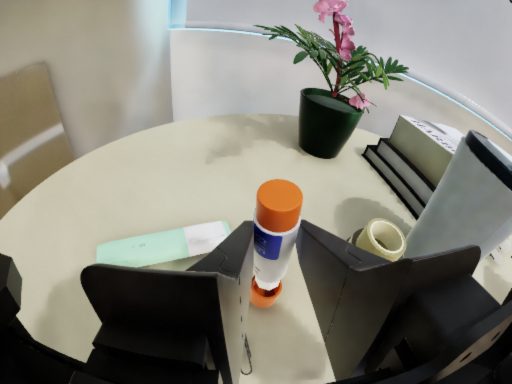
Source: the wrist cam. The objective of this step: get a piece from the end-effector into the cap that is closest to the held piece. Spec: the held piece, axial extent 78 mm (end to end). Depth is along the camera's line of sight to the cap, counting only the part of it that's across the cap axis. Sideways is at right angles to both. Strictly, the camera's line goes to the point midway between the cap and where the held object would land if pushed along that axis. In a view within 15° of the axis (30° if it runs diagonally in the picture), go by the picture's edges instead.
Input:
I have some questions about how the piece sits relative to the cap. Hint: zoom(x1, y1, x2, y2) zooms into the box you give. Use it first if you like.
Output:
zoom(210, 210, 310, 310)
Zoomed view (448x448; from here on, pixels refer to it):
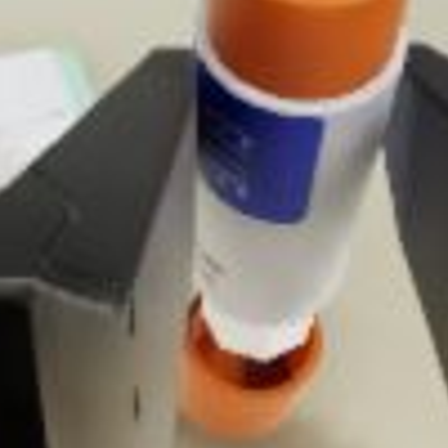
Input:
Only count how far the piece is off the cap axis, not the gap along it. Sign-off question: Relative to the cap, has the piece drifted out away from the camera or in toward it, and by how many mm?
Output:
Out away from the camera, 2 mm
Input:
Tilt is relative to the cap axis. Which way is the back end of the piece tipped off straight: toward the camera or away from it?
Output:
The back end is tipped toward the camera.
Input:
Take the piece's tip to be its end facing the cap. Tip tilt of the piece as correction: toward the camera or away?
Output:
As correction, the tip should be tilted 4.2° toward the camera.
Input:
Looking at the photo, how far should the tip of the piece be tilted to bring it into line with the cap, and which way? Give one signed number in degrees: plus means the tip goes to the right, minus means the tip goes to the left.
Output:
-5.0°
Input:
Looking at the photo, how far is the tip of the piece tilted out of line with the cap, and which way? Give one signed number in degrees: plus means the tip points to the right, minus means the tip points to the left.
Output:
5.0°
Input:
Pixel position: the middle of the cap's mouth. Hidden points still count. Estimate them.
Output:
(253, 335)
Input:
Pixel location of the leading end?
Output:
(259, 307)
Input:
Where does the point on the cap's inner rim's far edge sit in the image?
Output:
(272, 286)
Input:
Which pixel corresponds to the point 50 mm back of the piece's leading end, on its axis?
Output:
(288, 114)
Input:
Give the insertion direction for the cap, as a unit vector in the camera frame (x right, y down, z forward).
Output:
[-0.13, 0.73, 0.67]
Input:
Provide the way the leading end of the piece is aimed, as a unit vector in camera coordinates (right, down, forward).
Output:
[-0.02, 0.71, 0.70]
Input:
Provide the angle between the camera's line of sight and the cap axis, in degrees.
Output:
26.5 deg
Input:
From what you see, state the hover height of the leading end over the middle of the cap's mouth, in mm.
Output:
6 mm
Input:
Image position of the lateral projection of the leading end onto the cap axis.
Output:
(259, 319)
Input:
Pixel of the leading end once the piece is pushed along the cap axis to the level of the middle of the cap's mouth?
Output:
(252, 323)
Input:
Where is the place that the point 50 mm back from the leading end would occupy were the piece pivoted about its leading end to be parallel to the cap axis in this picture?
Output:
(337, 102)
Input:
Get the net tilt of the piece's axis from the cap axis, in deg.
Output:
6.5 deg
